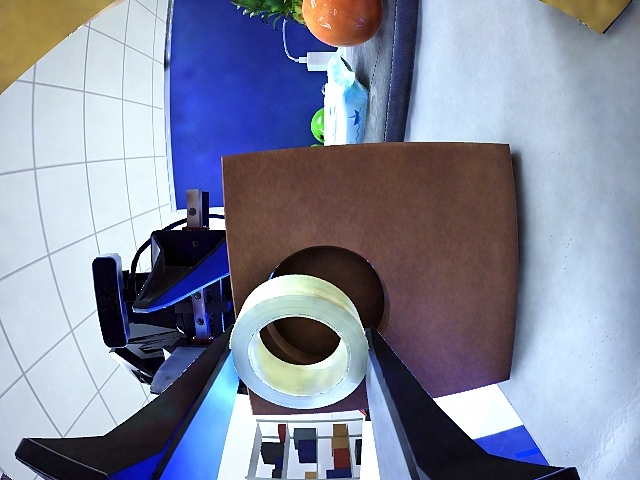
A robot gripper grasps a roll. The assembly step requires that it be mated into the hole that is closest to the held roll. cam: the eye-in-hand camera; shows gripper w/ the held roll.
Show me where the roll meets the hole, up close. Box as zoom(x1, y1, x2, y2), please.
zoom(150, 160, 440, 450)
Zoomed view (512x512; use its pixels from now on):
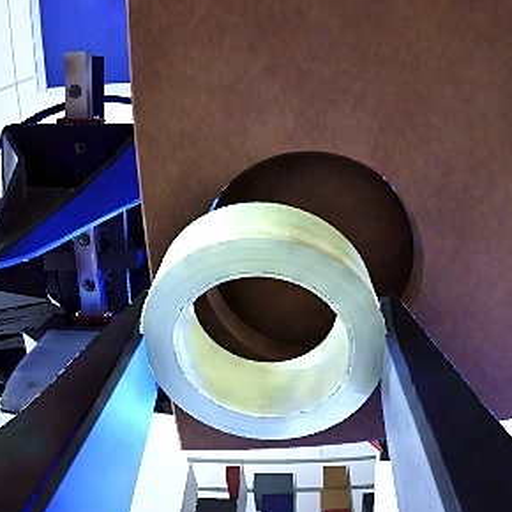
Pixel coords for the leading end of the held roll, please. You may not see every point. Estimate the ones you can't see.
(265, 303)
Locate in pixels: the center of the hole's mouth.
(312, 265)
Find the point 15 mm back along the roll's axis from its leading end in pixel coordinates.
(261, 343)
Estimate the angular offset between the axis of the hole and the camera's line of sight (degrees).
16°
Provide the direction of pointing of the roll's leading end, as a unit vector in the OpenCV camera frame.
[-0.02, -0.23, 0.97]
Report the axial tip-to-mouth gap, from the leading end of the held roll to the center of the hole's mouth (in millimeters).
4 mm
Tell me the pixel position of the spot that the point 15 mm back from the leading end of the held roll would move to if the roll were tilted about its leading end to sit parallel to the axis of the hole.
(260, 330)
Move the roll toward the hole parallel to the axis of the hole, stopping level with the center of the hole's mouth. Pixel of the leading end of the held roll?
(266, 296)
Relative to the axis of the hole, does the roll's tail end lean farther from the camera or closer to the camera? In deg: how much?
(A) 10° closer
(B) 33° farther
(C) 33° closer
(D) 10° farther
D
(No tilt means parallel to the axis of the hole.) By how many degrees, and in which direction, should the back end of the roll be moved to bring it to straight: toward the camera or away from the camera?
10°, toward the camera
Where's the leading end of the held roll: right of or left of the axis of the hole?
Left
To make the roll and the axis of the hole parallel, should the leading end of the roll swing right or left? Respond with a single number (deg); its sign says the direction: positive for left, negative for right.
-1
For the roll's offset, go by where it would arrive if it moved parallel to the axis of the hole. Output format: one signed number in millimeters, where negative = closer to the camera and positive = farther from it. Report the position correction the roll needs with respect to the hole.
-8
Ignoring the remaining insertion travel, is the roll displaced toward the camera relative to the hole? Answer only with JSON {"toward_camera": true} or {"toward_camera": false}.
{"toward_camera": false}
